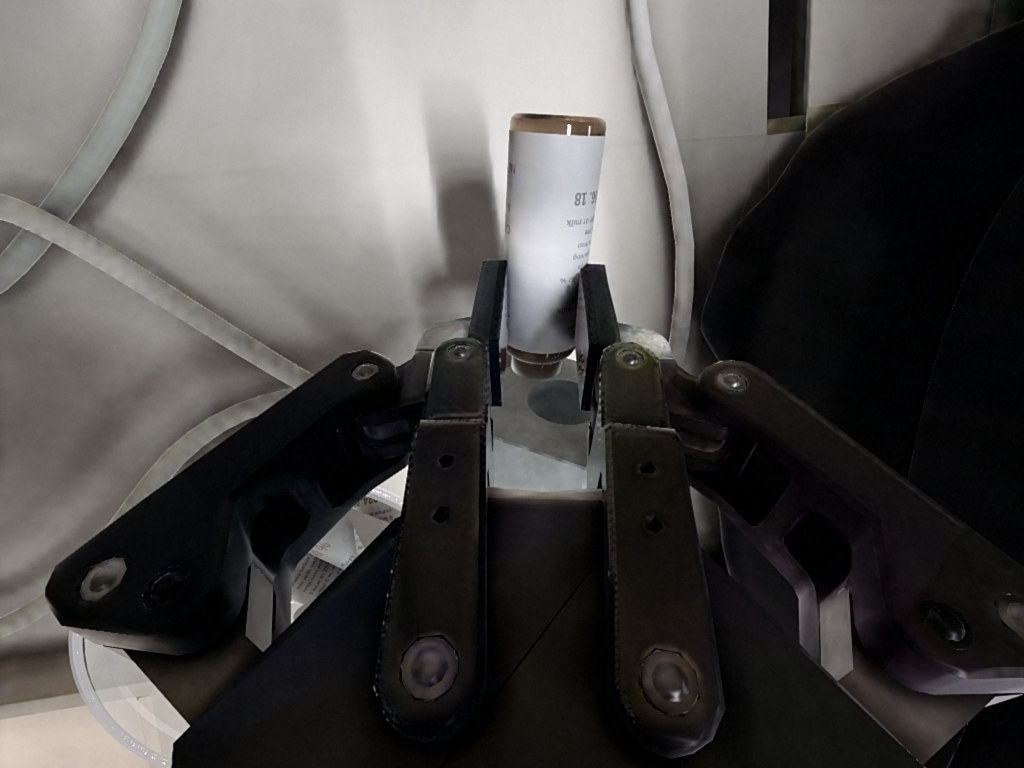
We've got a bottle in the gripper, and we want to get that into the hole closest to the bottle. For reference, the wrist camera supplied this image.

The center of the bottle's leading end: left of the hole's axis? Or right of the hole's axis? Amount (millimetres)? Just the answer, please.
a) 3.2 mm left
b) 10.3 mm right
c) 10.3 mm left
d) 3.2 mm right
c
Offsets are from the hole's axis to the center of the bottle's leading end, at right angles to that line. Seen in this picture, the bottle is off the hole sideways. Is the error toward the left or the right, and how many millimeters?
Toward the left, 10.3 mm
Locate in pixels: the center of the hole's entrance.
(563, 400)
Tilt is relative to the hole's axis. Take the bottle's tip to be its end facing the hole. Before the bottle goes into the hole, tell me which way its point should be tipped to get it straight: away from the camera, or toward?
Away
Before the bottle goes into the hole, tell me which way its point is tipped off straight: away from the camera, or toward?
Toward
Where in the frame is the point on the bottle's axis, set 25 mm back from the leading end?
(542, 292)
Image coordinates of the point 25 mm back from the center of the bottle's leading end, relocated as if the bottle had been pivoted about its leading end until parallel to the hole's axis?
(543, 294)
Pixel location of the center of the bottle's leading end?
(536, 367)
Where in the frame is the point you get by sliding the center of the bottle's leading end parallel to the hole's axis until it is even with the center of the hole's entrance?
(533, 396)
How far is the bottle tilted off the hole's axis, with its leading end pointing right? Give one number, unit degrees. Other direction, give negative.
1
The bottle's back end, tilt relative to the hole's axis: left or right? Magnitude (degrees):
1° left
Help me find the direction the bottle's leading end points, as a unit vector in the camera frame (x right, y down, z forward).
[-0.05, 0.86, 0.51]
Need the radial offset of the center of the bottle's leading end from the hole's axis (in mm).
10.3
